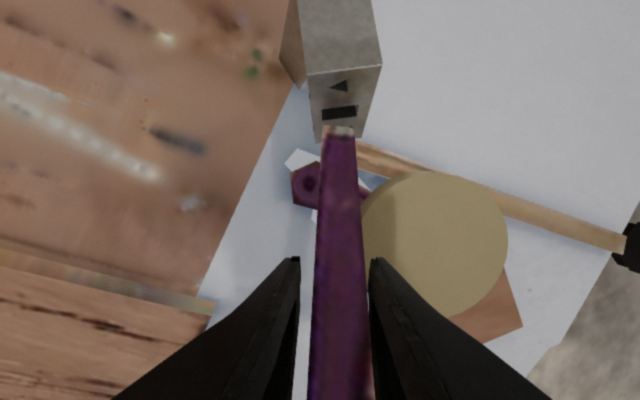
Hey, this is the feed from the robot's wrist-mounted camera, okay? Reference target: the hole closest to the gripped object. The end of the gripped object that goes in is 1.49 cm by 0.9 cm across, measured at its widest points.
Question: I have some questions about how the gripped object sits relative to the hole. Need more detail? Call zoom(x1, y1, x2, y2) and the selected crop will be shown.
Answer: zoom(230, 30, 430, 230)
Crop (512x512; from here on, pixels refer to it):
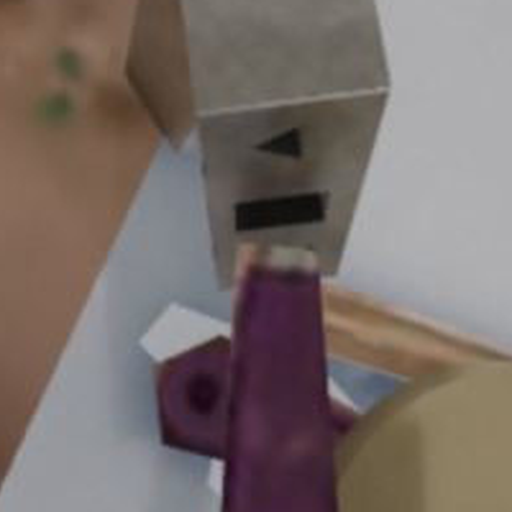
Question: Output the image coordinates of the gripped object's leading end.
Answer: (274, 261)
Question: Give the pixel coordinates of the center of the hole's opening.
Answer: (281, 212)
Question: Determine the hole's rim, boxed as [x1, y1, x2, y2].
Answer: [234, 191, 330, 232]
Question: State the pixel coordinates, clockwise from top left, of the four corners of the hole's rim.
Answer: (234, 203), (330, 191), (324, 220), (235, 232)
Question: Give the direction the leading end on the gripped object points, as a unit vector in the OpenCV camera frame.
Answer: [0.02, -0.92, 0.39]
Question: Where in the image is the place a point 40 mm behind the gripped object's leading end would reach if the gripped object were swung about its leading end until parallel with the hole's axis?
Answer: (306, 484)
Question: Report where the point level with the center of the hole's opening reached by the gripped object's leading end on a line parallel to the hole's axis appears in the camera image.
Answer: (270, 228)
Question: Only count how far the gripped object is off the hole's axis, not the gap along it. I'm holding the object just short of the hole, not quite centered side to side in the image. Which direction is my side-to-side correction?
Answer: Rightward.
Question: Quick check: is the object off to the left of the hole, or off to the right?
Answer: It's off to the left.
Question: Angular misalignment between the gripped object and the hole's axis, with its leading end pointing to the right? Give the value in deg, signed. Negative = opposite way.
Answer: 6
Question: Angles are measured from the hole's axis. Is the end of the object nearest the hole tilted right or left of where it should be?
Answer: right
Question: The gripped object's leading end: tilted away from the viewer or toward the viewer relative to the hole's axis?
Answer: away
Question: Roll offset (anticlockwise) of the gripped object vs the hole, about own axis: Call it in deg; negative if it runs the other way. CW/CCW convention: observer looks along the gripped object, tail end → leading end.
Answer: -5
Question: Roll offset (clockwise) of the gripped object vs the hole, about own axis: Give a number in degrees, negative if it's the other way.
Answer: 5
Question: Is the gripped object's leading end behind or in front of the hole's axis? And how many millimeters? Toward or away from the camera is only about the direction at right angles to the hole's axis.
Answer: behind, 5 mm
